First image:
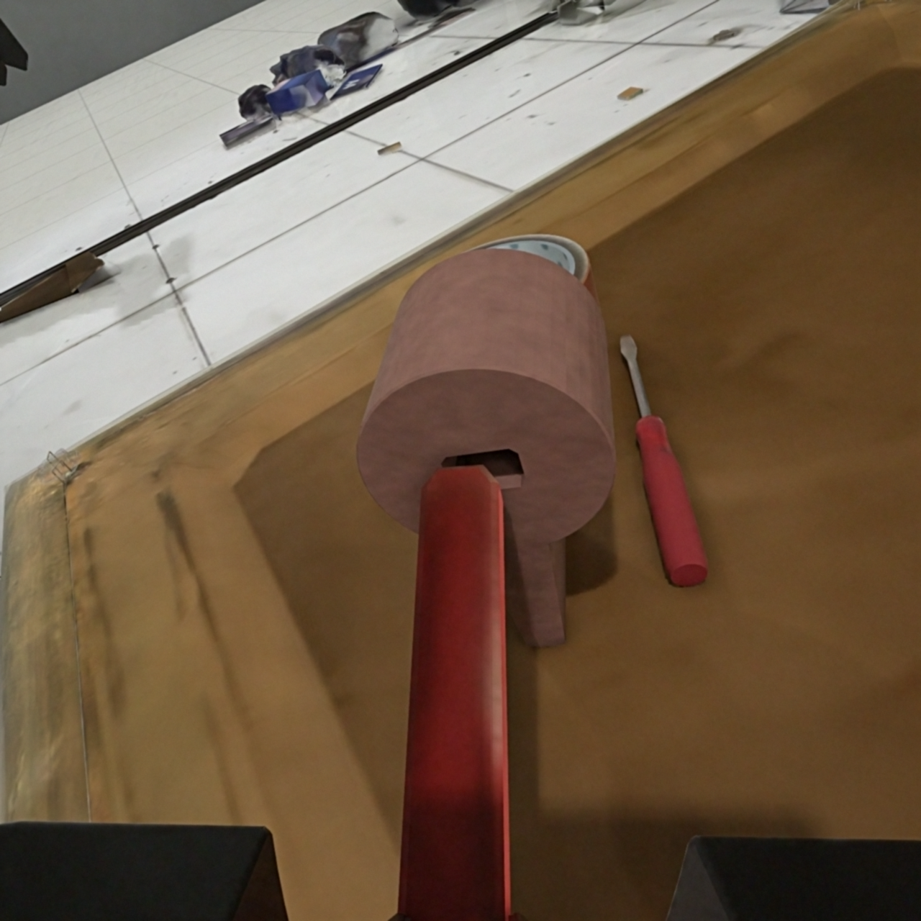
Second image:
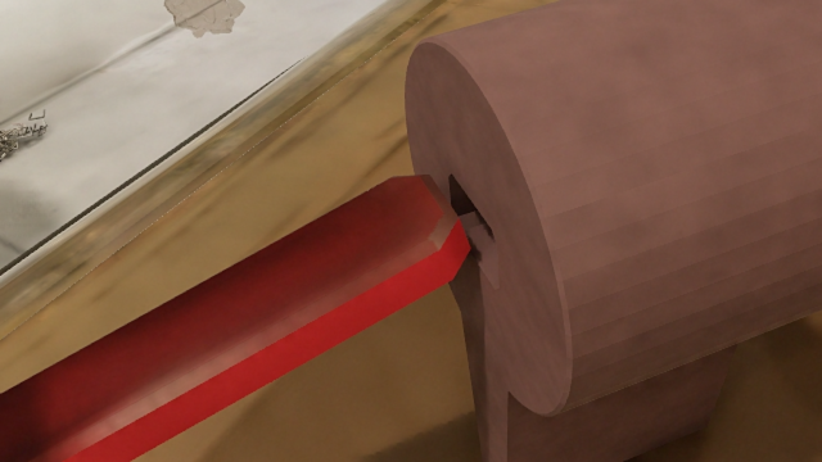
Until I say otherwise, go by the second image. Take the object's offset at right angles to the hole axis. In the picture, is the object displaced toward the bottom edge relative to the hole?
No
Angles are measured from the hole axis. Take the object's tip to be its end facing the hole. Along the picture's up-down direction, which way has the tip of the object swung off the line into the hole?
Upward
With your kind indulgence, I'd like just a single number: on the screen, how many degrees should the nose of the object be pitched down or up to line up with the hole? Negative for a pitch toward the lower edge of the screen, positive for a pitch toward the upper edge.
-10°
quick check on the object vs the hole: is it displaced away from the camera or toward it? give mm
away from the camera, 2.7 mm
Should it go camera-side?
Yes.
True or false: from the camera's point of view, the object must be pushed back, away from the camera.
False
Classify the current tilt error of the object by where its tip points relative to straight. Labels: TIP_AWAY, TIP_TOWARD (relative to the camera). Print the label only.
TIP_TOWARD
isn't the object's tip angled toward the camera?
yes
